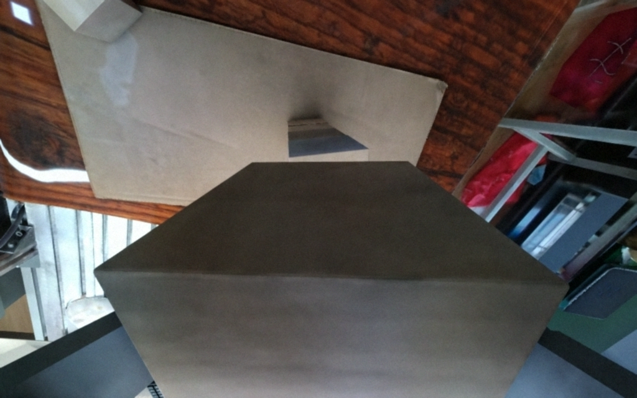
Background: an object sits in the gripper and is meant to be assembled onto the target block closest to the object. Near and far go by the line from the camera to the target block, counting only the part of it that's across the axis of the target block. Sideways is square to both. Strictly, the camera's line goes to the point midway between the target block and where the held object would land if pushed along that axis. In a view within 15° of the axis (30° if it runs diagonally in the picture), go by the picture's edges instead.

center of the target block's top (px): (331, 191)
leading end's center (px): (328, 230)
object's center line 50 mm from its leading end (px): (322, 353)
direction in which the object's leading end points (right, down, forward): [0.07, -0.40, 0.92]
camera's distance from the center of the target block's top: 16.4 cm
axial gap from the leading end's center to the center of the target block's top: 71 mm
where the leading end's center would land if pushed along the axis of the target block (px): (310, 175)
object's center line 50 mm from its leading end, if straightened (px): (369, 357)

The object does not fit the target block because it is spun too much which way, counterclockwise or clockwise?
clockwise

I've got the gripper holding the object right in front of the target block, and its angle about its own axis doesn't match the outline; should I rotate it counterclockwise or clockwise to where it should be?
Rotate it 3° counterclockwise.

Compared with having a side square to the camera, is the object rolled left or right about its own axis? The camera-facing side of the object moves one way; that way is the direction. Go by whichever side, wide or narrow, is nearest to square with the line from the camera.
left

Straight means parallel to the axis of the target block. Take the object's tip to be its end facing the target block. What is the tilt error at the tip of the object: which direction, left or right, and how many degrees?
Right, 10°

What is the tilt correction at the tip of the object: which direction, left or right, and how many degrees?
Left, 10°

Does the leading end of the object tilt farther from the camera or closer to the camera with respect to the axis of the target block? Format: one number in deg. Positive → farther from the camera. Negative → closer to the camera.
+7

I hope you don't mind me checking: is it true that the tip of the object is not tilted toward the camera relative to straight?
Yes

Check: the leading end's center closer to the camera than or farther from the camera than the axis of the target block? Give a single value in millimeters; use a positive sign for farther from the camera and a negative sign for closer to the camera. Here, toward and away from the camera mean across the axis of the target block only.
-19

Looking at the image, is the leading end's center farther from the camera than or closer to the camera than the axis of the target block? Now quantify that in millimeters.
closer, 19 mm
